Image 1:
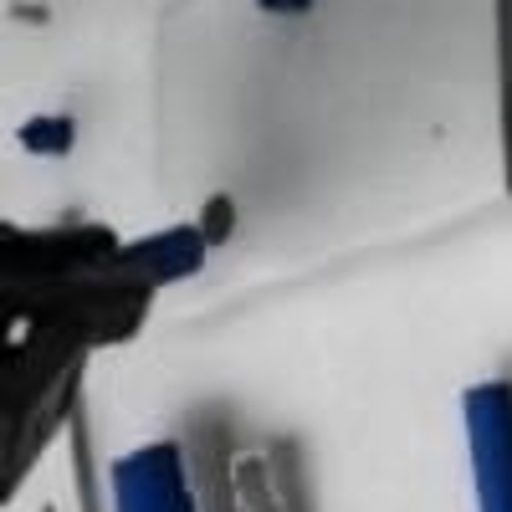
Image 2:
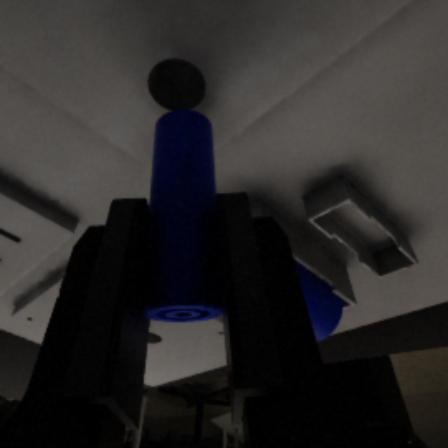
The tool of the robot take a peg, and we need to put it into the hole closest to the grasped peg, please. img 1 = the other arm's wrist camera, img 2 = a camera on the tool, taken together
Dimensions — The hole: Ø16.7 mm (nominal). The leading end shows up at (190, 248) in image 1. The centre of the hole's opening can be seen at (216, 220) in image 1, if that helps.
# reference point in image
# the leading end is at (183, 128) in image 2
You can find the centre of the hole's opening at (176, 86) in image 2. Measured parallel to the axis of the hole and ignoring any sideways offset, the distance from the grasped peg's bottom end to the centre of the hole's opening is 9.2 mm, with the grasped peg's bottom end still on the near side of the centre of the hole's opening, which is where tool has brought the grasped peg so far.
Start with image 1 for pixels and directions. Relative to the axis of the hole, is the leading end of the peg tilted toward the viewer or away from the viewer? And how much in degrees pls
toward, 2°
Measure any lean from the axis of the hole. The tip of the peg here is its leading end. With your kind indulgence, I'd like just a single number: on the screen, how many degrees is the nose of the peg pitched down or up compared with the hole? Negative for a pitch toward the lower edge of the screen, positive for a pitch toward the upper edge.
+15°
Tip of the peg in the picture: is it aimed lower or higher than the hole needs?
higher
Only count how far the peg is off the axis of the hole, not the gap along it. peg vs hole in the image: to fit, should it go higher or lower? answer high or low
high
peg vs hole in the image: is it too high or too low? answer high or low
low
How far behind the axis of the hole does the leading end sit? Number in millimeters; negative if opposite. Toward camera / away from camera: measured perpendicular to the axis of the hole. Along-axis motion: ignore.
1.7
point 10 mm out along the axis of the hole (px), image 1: (194, 219)
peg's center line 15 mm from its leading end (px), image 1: (155, 261)
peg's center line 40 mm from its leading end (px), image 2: (183, 270)
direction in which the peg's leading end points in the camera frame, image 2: [-0.03, -0.80, 0.60]
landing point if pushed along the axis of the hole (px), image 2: (187, 111)
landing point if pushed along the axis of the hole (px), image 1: (210, 248)
